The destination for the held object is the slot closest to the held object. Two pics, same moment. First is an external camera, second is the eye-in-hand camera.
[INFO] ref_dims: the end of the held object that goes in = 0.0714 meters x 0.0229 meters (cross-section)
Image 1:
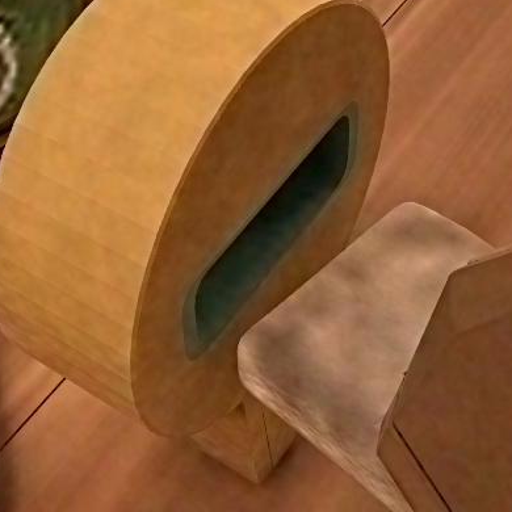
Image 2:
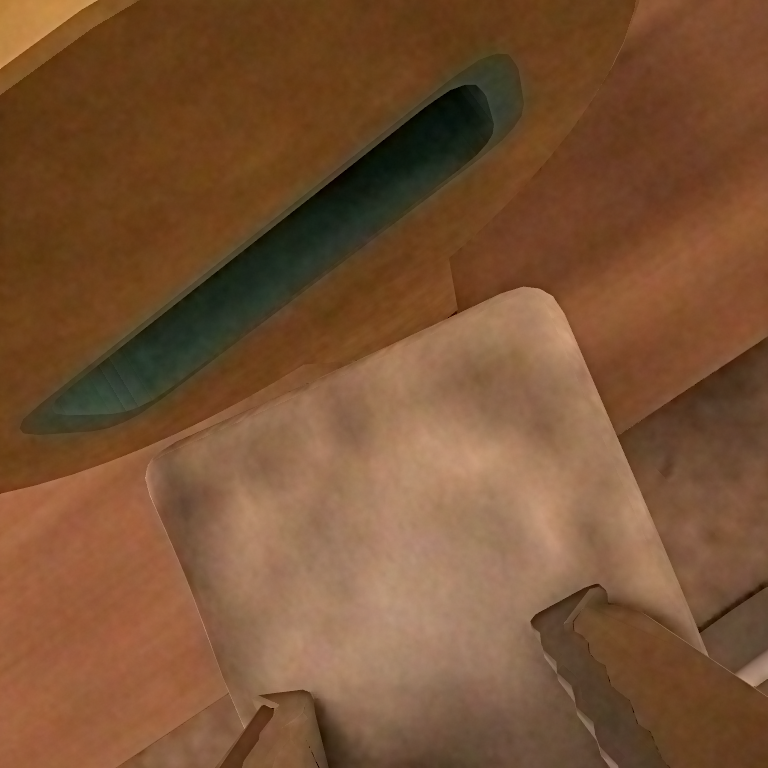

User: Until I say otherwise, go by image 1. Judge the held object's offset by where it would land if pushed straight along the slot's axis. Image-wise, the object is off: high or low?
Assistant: Low

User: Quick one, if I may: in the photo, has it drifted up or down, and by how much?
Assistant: Down, 8 mm

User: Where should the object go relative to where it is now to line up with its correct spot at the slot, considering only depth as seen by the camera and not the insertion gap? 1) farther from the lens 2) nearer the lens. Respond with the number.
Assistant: 2

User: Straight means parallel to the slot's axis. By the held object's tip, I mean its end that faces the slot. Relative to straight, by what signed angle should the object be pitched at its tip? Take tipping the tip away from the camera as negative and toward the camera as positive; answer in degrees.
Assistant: +6°

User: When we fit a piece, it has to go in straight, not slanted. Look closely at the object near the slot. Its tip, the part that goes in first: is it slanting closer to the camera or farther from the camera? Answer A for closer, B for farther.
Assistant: B

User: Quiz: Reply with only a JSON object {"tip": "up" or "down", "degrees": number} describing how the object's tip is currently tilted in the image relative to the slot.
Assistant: {"tip": "up", "degrees": 10}

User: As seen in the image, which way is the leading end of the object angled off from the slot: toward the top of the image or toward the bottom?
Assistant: top

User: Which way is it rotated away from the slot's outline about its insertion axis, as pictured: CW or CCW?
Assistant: CCW
